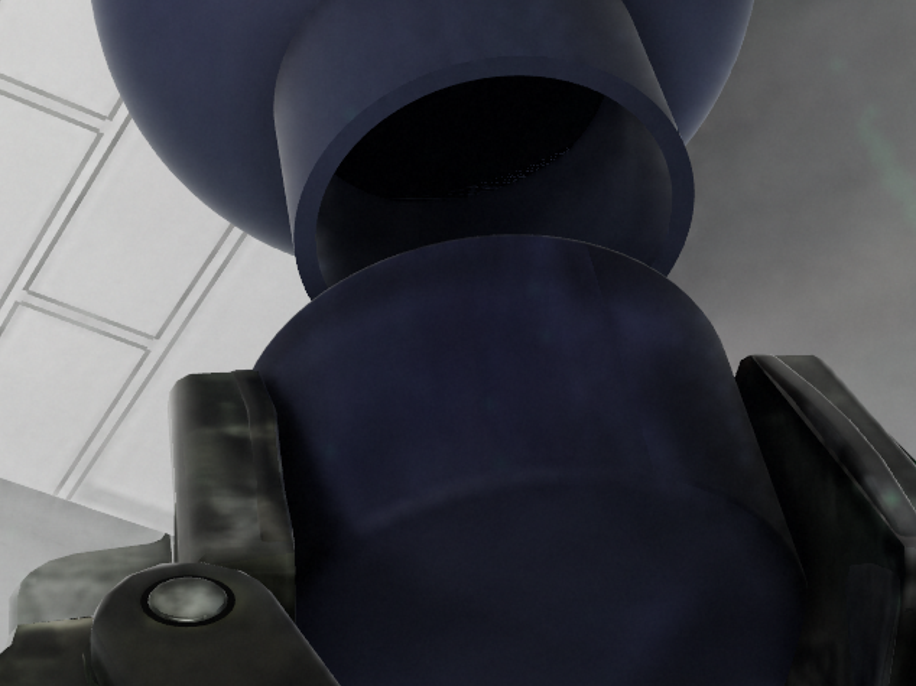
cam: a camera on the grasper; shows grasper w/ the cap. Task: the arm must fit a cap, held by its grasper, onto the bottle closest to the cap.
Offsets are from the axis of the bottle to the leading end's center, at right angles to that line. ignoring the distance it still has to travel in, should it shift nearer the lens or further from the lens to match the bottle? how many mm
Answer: nearer the lens, 5 mm
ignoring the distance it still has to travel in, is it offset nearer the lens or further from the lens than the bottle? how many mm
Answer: further from the lens, 5 mm
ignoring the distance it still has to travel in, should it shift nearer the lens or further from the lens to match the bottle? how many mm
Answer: nearer the lens, 5 mm
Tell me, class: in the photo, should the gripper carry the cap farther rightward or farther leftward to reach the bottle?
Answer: It should carry it farther rightward.
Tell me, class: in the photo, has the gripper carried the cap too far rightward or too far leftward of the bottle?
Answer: It has carried it too far leftward.
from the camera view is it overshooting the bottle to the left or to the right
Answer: to the left
